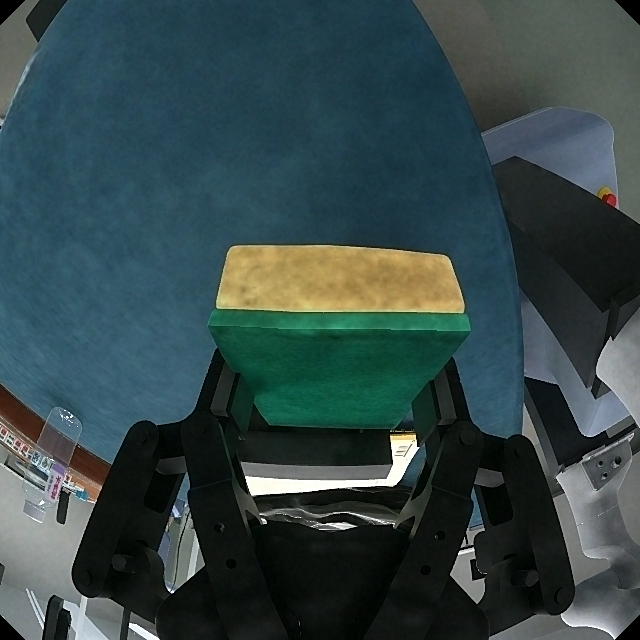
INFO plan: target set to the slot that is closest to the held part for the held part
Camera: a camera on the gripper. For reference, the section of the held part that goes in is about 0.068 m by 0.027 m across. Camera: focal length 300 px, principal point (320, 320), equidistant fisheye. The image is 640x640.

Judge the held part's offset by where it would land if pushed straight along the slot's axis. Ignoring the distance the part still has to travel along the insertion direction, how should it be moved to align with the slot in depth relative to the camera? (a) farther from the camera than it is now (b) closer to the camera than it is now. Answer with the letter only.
a
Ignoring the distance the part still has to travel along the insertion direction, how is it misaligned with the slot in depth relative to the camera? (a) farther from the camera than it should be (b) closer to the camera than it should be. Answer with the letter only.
b
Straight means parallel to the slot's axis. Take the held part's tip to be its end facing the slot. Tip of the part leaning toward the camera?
No
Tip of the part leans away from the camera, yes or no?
Yes
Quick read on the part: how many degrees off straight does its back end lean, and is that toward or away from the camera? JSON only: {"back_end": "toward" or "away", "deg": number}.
{"back_end": "toward", "deg": 15.9}
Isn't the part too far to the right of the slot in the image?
Yes
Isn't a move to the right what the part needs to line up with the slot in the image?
No
